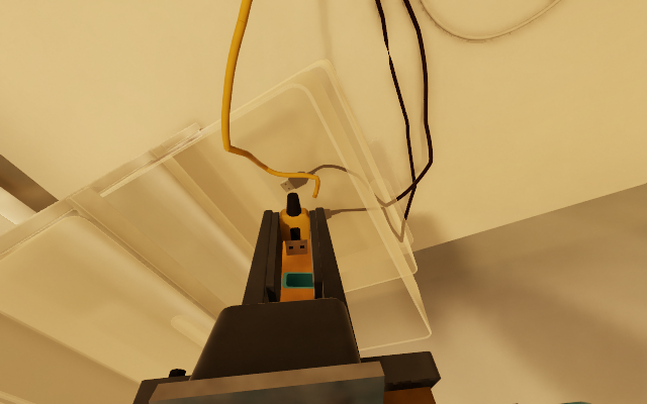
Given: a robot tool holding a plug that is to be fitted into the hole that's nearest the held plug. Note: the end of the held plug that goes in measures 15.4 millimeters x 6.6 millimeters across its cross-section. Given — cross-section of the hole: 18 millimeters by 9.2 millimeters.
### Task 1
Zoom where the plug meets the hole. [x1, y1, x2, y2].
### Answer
[210, 180, 350, 320]
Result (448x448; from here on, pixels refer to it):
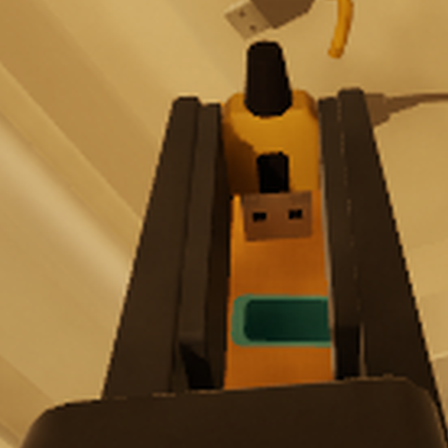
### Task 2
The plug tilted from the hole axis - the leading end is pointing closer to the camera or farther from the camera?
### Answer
Farther
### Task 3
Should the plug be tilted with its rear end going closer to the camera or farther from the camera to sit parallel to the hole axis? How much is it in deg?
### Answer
Farther, 2.1°
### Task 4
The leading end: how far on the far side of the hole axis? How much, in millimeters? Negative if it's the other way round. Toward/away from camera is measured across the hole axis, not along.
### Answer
6
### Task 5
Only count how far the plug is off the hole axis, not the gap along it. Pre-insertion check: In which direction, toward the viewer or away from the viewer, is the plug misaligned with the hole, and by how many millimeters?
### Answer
Away from the viewer, 6 mm
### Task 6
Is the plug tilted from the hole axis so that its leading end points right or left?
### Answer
Right
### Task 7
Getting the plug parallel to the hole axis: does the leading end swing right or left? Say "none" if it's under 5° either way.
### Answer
Left
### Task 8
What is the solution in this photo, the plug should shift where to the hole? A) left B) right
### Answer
B
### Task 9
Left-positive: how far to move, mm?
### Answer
-4 mm
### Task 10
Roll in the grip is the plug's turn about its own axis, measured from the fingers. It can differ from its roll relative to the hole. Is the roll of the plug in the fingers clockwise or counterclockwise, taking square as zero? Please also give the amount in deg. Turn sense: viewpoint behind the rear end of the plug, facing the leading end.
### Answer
Counterclockwise, 0.8°
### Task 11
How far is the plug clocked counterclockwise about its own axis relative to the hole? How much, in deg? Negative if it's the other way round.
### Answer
1.5
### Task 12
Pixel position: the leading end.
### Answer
(279, 230)
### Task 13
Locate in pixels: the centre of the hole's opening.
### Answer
(294, 320)
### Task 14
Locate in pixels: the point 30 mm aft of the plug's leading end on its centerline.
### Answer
(268, 97)
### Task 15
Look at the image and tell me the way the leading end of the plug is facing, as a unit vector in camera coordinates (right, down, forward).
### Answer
[-0.01, 0.81, 0.59]
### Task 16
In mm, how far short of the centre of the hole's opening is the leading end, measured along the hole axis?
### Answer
16 mm
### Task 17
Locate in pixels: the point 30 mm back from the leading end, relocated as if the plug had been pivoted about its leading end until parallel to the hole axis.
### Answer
(290, 94)
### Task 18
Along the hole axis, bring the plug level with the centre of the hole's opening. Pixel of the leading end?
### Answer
(274, 291)
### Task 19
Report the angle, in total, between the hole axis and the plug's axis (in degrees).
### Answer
6.7°
